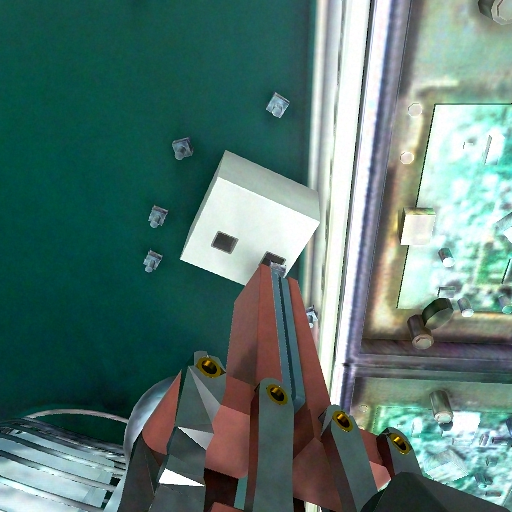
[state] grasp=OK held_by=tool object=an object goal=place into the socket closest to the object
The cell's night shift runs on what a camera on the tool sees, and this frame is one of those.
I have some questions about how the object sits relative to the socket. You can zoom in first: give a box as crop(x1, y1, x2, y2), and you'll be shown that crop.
crop(210, 220, 310, 320)
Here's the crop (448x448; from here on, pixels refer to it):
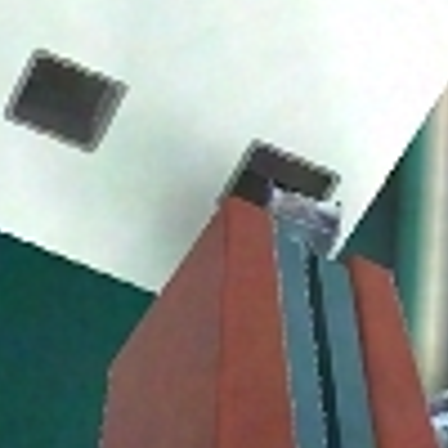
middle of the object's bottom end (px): (295, 211)
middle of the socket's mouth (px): (278, 190)
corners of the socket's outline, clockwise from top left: (257, 145), (334, 178), (299, 234), (223, 202)
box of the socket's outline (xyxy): [223, 145, 334, 234]
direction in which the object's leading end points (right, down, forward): [0.08, -0.62, 0.78]
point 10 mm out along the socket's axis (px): (273, 261)
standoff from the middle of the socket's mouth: 3.3 mm
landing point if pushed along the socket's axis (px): (296, 188)

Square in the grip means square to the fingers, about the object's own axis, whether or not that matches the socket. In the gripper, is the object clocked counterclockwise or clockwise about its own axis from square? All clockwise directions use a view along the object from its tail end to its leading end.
counterclockwise

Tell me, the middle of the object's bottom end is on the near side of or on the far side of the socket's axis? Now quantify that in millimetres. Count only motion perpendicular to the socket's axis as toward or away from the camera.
0.3 mm to the near side

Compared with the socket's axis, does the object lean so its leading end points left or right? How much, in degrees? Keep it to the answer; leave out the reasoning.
0 deg

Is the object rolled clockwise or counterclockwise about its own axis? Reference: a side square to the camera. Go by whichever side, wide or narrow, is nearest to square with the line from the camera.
clockwise
